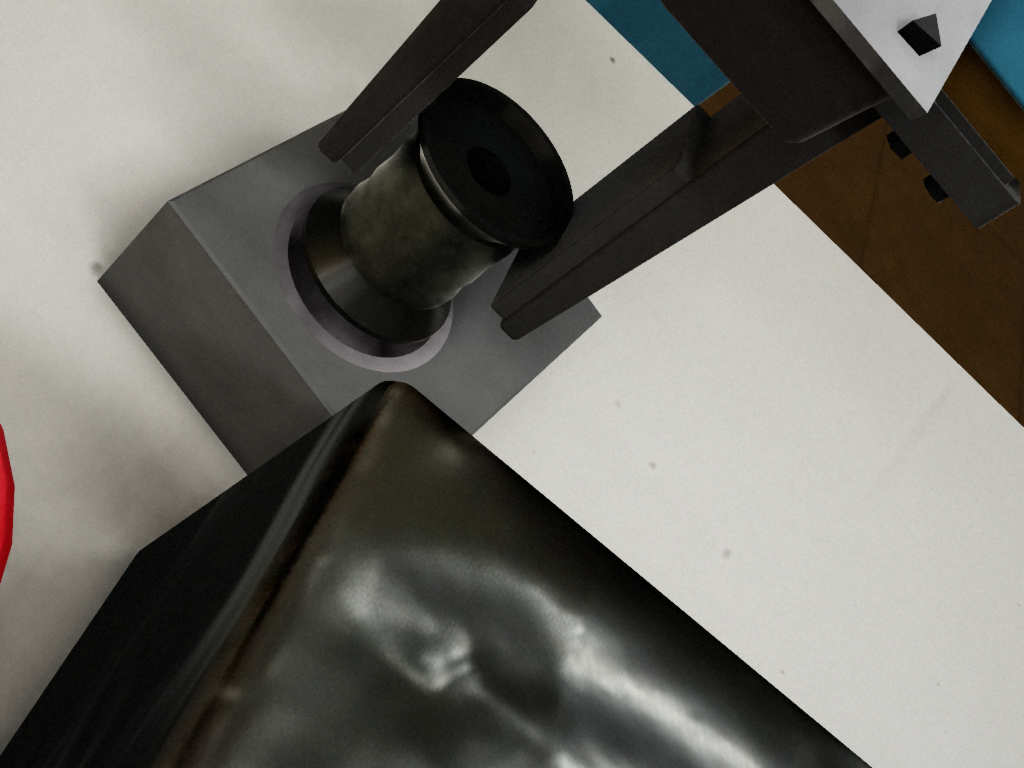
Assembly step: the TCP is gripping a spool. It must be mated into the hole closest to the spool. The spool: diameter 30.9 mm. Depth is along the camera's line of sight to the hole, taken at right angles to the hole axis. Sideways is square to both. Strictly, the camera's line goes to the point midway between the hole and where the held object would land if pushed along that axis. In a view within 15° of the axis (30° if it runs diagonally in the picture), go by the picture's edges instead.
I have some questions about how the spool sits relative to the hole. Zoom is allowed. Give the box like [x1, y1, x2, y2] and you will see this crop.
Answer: [250, 110, 570, 430]
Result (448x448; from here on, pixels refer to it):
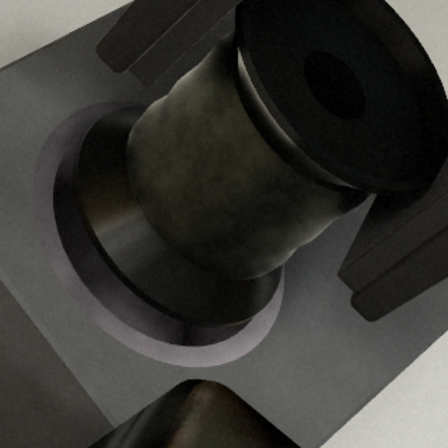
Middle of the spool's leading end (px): (179, 217)
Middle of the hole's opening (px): (164, 231)
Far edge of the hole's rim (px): (231, 176)
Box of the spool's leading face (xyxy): [73, 111, 276, 328]
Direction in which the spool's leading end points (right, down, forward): [-0.64, 0.43, 0.64]
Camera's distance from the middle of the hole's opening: 22.3 cm
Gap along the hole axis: 3 mm
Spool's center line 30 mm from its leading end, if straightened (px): (320, 100)
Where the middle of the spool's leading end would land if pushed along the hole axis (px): (166, 227)
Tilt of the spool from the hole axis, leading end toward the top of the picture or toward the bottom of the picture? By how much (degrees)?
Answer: Down, 1 deg
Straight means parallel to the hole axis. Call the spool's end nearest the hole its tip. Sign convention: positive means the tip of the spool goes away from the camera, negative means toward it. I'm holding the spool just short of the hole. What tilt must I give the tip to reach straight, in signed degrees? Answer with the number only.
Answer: 5
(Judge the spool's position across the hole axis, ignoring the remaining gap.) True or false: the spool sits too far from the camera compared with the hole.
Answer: True
